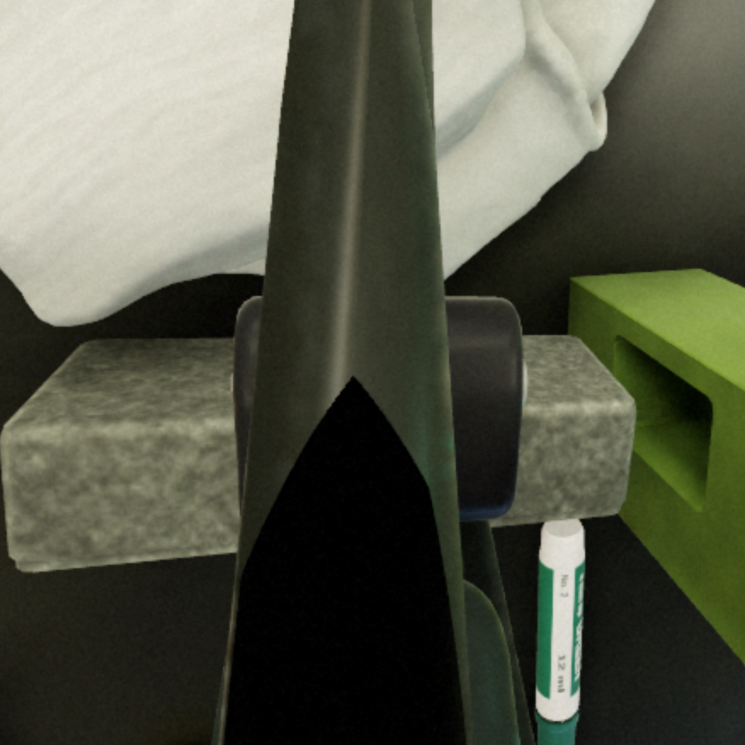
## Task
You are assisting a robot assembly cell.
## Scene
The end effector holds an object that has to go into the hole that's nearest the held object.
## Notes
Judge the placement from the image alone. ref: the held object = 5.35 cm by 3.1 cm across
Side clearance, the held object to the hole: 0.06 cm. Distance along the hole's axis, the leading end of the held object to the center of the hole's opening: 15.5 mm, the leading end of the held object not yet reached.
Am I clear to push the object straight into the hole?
Not yet. Swing the object's back end 6° down in the image and 4° closer to the camera, pivoting on its leading end. Move the object 2.4 mm down in the image and 2.1 mm closer to the camera. Then push it straight in.
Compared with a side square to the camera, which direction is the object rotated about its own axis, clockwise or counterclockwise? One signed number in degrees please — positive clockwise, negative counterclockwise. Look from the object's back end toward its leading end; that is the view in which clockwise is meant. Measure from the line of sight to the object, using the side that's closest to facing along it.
+26
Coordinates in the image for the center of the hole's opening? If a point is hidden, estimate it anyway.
[655, 415]
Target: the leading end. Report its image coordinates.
[601, 415]
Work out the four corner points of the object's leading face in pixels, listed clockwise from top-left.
[579, 335], [641, 403], [628, 513], [570, 424]
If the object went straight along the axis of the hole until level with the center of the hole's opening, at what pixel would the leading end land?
[650, 407]
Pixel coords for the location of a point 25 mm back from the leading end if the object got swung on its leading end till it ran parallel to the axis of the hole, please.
[515, 428]
